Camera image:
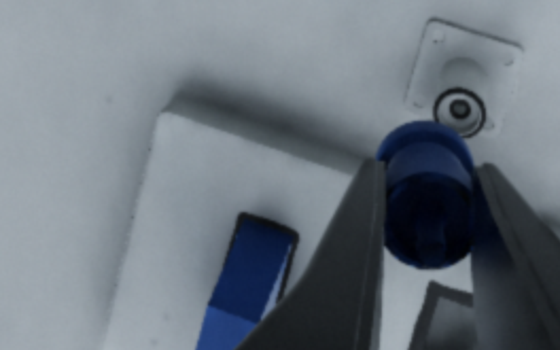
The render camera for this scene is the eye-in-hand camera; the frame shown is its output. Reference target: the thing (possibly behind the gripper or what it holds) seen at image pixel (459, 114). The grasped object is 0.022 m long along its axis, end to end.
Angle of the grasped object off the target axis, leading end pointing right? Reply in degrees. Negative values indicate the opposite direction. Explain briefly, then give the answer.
Leading end at (423, 166)
20 mm back along its center line: (431, 246)
If it were straight, that would be at (410, 242)
The difference has a component of 21.7 px right
At about 8.46 px/mm, that's 21.7 / 8.46 = 2.6 mm
Its back end leans asin(2.6 / 20) = 7° that way, so its leading end points left
=> -7
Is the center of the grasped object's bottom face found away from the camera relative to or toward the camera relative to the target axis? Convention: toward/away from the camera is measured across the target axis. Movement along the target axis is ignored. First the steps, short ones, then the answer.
Leading end at (423, 166), target at (459, 114)
Gap along the axis ≈ 14.4 mm
Pushed straight on, it lands at (431, 125)
Its miss has a component of 15.8 px away from the camera
Scale that way ≈ 6.04 px/mm
Offset = 15.8 / 6.04 = 2.6 mm
=> Away
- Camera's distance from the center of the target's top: 14.2 cm
